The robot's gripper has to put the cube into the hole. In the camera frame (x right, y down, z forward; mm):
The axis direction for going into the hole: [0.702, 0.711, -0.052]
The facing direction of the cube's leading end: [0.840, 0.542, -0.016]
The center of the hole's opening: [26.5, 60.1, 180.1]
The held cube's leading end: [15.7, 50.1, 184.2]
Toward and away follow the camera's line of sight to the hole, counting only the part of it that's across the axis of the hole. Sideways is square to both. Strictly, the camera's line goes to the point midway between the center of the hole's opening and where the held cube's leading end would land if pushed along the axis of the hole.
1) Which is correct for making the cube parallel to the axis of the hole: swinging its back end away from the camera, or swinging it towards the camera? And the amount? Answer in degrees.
0°
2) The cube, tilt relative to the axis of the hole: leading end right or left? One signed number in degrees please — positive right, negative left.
13
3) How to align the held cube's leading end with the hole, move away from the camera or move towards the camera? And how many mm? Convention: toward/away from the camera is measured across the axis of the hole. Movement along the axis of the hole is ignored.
3.4 mm towards
